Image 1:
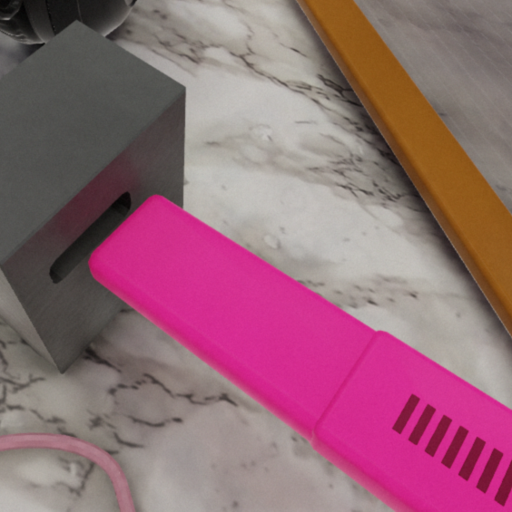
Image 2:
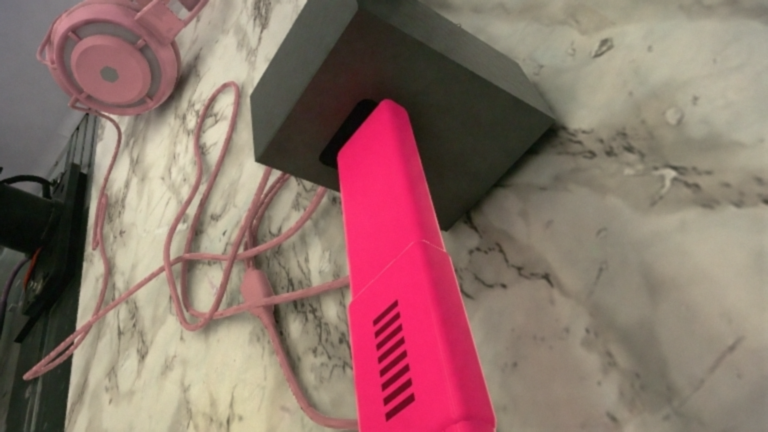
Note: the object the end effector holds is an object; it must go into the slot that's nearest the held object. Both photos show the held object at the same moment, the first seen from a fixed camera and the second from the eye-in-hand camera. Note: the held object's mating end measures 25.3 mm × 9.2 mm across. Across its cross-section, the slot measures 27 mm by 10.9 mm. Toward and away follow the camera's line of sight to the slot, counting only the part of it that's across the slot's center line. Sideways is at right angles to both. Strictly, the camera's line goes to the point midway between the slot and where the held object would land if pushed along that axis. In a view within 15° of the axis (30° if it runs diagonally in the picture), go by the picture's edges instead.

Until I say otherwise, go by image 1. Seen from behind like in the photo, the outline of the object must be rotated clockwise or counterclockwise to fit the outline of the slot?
counterclockwise
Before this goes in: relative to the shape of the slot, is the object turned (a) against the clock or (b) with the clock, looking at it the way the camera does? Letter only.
b
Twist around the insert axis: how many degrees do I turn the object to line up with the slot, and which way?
4°, counterclockwise
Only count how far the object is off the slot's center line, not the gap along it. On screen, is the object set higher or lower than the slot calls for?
higher
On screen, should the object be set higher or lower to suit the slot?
lower
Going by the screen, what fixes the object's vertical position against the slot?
Bring it lower
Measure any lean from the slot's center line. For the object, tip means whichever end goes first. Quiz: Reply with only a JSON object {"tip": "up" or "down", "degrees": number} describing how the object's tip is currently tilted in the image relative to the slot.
{"tip": "down", "degrees": 2}
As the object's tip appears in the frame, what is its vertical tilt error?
Tip tilted down
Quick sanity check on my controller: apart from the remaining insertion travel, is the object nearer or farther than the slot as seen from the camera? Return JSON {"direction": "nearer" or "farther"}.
{"direction": "farther"}
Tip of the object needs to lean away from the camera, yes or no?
No
